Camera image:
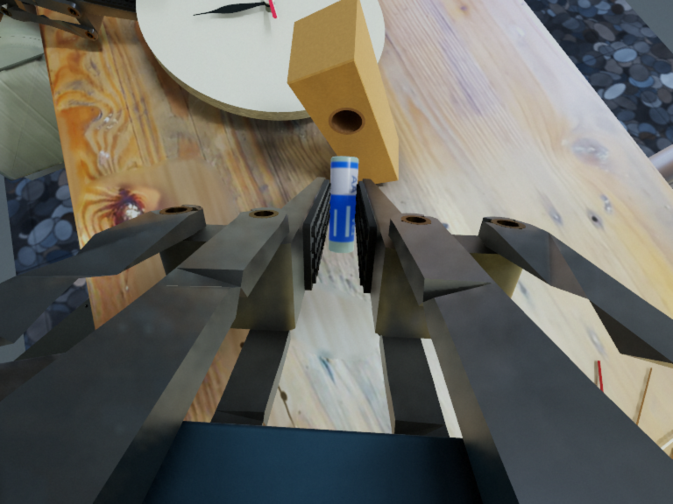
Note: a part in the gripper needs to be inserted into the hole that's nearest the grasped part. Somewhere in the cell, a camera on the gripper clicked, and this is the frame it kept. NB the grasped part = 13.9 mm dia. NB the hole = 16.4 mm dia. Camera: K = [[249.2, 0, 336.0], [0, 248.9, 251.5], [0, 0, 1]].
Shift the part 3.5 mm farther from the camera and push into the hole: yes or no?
No. Tilt the part's tail end 27° closer to the camera, pivoting on its leading end. Then make that move, and push it straight in.
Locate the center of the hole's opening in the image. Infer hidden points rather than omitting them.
(346, 122)
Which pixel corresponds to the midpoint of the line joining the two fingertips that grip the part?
(343, 200)
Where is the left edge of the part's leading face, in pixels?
(330, 157)
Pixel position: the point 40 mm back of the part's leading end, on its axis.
(341, 235)
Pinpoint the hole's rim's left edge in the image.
(331, 121)
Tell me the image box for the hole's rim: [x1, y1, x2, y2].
[331, 110, 362, 132]
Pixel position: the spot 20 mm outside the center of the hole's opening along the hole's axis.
(344, 155)
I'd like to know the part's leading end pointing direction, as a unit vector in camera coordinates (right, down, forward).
[0.03, -0.97, -0.25]
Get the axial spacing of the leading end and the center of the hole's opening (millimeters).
23.9 mm
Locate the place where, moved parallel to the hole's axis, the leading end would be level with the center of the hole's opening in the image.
(347, 117)
